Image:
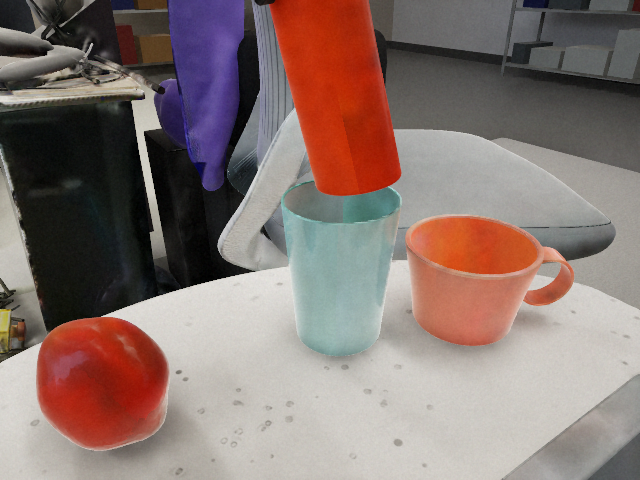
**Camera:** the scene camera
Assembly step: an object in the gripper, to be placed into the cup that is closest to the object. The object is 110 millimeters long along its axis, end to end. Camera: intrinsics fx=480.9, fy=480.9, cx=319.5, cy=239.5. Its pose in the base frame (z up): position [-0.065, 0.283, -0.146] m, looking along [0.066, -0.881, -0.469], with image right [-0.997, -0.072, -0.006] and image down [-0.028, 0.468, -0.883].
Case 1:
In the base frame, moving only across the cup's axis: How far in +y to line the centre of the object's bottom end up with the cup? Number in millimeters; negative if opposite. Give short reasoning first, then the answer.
Move right ≈ -6.6 mm, along [-1.00, -0.01, 0.00]
Move away from the camera ≈ -2.4 mm, along [0.01, -1.00, 0.00]
y: -6.6 × -0.01 + -2.4 × -1.0 = 2.5 mm
Final answer: 2.5
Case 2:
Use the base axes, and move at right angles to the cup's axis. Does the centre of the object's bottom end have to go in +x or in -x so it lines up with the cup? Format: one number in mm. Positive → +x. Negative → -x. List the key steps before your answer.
Move right ≈ -6.6 mm, along [-1.00, -0.01, 0.00]
Move away from the camera ≈ -2.4 mm, along [0.01, -1.00, 0.00]
x: -6.6 × -1.0 + -2.4 × 0.01 = 6.6 mm
Final answer: 6.6
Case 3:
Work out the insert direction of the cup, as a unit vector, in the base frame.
[0.00, 0.00, -1.00]
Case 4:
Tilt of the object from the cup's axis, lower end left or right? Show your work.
Lower end at (358, 181)
50 mm back along its center line: (338, 47)
If it were straight, that would be at (363, 45)
The difference has a component of 25.3 px left
At about 2.86 px/mm, that's 25.3 / 2.86 = 8.8 mm
Its tail end leans asin(8.8 / 50) = 10° that way, so its lower end points right
Final answer: Right
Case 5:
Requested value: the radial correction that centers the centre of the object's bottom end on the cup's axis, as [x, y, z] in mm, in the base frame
[6.6, 2.4, 0.0]
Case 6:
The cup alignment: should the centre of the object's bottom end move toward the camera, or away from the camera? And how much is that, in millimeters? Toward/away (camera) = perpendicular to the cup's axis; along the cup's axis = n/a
Toward, 2.4 mm
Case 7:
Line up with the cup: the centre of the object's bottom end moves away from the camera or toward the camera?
Toward
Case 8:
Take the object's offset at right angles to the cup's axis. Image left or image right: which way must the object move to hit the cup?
Image left
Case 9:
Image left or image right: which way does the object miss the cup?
Image right
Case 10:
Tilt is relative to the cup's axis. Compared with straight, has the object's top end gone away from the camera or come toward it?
Away
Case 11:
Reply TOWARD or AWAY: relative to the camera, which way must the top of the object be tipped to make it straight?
TOWARD
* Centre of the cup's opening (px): (341, 198)
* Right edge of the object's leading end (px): (402, 175)
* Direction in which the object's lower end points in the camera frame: [0.18, 0.90, 0.39]
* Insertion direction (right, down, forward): [0.01, 0.88, 0.47]
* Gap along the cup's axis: 6.2 mm
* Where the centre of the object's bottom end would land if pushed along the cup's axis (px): (358, 196)
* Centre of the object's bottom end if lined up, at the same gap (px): (341, 183)
